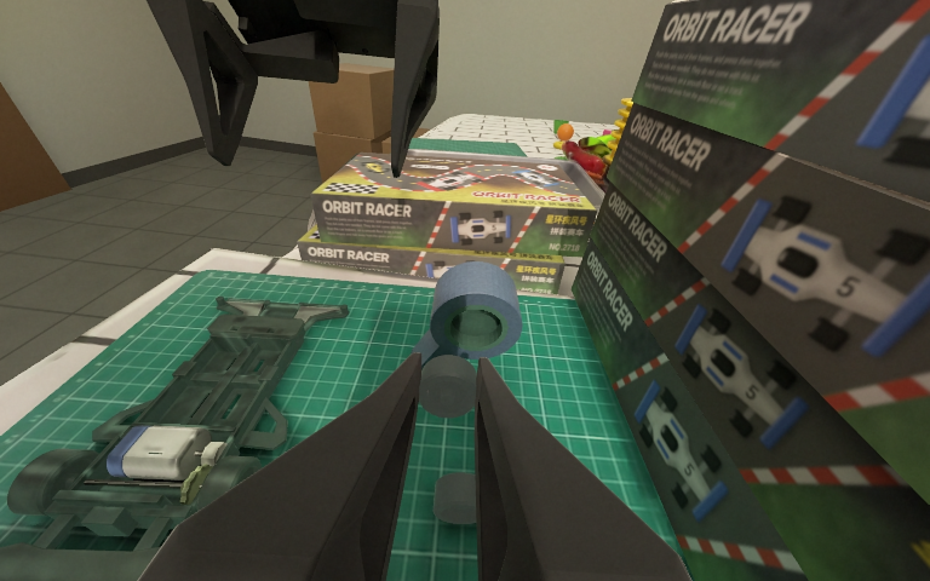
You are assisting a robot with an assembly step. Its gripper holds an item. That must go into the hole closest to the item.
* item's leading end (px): x=449, y=376
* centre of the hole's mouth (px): x=476, y=329
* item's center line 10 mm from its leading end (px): x=447, y=395
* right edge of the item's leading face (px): x=477, y=377
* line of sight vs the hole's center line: 44°
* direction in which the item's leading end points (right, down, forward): [0.01, -0.44, 0.90]
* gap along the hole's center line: 2.90 cm
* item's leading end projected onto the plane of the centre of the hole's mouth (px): x=452, y=323

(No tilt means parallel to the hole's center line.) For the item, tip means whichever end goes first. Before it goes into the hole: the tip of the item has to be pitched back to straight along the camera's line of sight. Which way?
Toward the lens

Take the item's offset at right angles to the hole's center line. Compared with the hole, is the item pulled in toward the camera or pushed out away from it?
Pulled in

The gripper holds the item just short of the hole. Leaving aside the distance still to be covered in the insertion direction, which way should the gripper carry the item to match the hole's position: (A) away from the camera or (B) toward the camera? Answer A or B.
A

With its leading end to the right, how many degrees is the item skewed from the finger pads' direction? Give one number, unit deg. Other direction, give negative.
0
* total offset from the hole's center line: 1.11 cm
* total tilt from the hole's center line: 11°
